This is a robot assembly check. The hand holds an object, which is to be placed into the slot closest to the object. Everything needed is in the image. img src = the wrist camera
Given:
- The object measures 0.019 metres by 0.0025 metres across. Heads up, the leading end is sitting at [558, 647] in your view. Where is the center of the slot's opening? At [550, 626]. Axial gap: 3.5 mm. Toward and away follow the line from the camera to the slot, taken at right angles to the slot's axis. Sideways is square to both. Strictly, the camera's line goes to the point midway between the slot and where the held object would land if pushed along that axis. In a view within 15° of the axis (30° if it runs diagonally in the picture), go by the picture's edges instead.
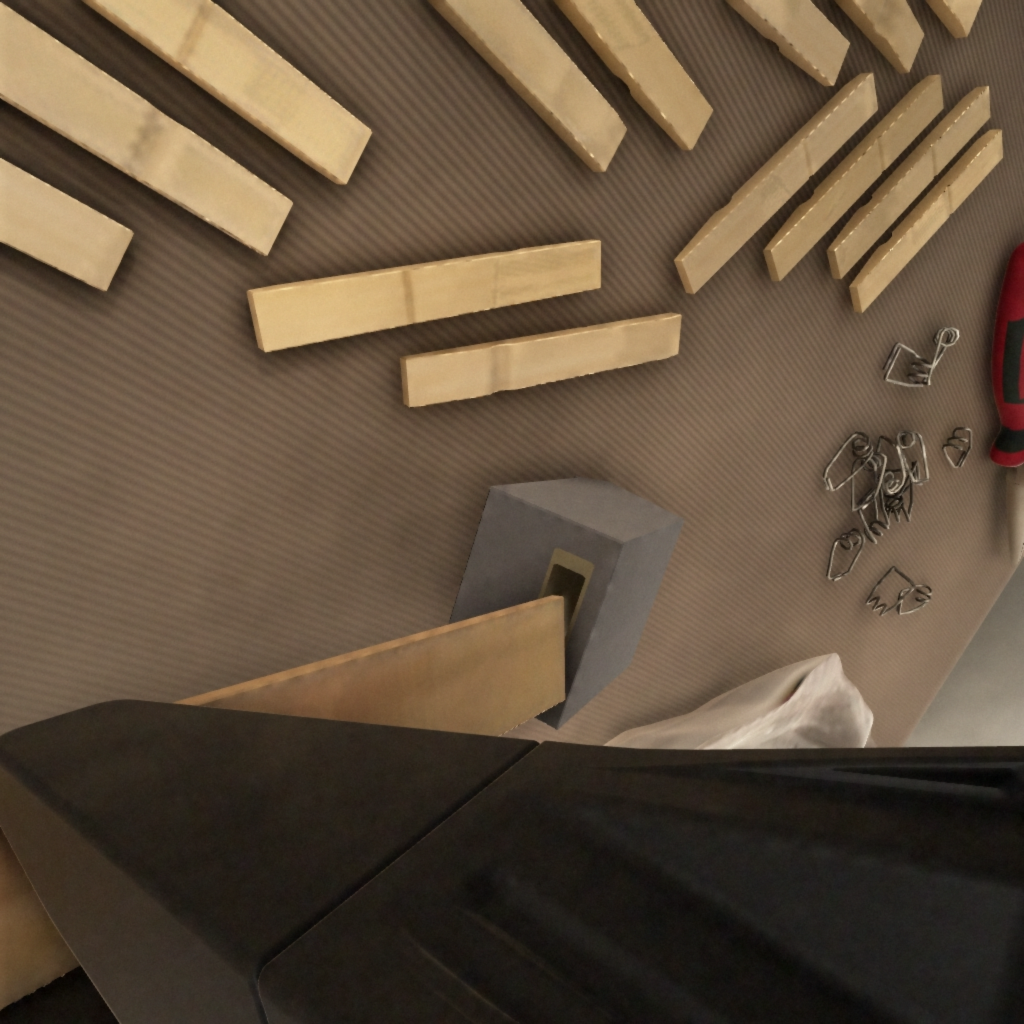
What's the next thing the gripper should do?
Swing the object's rear end 5° toward the bottom of the picture and 4° to the near side, pivoting on its leading end. Twist it 21° clockwise, as seen from its rear end. Move the object 4.1 mm toward the top of the picture. Then push it straight in.
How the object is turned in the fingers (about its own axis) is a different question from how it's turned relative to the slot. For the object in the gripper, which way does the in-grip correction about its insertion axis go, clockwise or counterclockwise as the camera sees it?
clockwise
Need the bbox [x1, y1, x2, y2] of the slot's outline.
[517, 562, 586, 688]
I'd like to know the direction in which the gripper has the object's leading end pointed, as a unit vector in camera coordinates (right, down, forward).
[0.53, -0.04, 0.84]
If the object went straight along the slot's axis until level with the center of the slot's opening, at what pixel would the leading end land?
[565, 643]
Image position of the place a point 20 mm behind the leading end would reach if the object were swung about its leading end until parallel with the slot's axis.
[508, 679]
